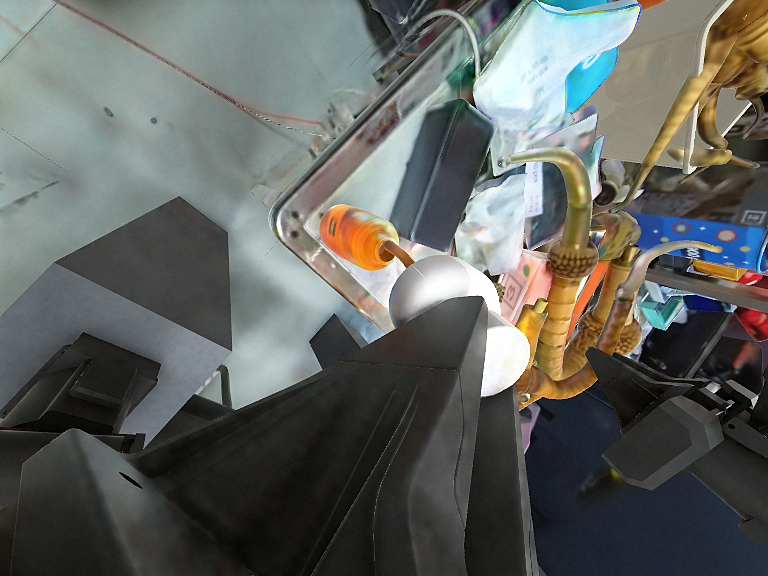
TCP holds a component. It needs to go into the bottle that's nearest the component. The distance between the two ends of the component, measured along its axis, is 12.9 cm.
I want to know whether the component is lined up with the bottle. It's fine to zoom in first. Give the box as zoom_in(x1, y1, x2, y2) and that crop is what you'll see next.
zoom_in(350, 190, 450, 290)
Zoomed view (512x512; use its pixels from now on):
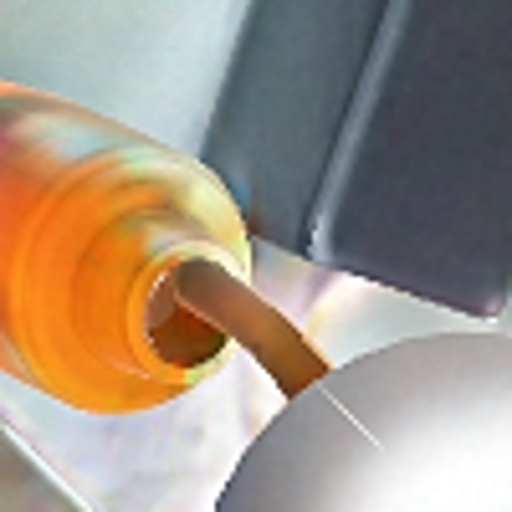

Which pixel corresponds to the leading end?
(195, 280)

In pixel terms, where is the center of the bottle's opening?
(192, 313)

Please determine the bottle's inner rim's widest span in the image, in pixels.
107 px

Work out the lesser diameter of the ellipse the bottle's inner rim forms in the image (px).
88 px

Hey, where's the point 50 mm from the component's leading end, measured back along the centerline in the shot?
(302, 392)

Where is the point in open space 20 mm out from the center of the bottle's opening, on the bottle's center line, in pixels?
(265, 349)

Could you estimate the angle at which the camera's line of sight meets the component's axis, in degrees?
18°

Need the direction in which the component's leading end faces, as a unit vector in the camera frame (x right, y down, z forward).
[-0.20, -0.36, 0.91]

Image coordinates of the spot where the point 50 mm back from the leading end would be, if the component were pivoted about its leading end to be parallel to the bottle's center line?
(424, 384)

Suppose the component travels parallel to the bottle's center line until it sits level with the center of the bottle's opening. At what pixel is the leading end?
(164, 266)

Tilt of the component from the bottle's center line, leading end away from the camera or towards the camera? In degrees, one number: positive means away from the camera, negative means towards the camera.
14

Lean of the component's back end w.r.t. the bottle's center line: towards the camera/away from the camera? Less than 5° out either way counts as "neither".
towards

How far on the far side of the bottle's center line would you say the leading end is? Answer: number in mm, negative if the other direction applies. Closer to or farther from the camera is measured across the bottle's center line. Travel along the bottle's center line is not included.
-7.2

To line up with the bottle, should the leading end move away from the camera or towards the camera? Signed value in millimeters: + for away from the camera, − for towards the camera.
7.2

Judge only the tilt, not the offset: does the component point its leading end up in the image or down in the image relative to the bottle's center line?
up

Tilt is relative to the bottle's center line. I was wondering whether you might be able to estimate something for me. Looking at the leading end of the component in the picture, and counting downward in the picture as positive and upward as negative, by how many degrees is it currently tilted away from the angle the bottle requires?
-7°

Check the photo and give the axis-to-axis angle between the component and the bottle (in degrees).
16°
